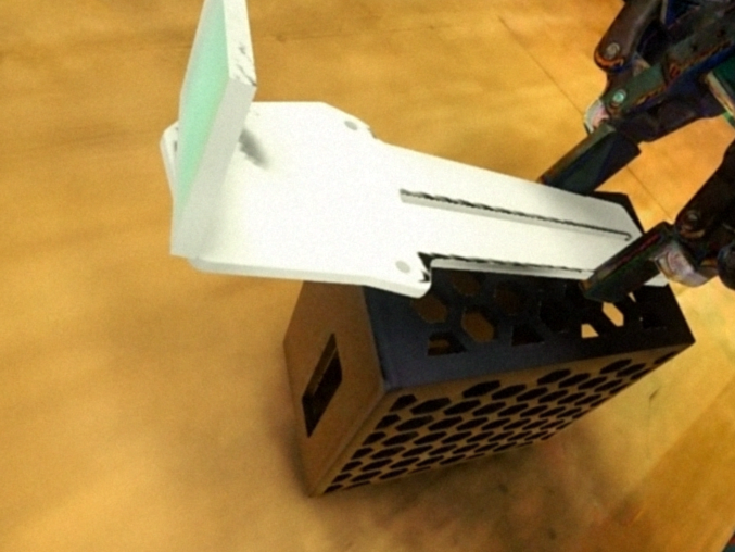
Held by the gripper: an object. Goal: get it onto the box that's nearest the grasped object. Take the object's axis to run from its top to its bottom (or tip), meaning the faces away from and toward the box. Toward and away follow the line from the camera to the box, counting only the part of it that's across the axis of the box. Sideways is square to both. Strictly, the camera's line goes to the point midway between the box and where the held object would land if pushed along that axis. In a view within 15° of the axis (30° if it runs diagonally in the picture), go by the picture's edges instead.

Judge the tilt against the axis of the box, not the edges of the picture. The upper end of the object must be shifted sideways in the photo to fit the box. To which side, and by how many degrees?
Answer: Left, 3°
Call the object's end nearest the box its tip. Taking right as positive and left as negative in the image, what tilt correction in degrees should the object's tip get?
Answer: 3°
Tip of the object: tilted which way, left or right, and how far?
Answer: 3° to the left
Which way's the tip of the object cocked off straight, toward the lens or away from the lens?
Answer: Toward
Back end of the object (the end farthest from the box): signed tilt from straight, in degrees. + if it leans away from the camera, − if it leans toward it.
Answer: 14°
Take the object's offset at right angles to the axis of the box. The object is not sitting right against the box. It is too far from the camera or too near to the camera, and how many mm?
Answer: Too near to the camera, by 27.5 mm.
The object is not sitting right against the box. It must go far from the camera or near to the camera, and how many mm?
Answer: Far from the camera, by 27.5 mm.
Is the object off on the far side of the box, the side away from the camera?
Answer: No
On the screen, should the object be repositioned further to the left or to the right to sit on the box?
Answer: It should be repositioned further to the right.
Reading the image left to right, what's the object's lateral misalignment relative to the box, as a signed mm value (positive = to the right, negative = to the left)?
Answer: -21.3 mm
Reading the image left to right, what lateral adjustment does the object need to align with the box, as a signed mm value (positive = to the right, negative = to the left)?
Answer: +21.3 mm
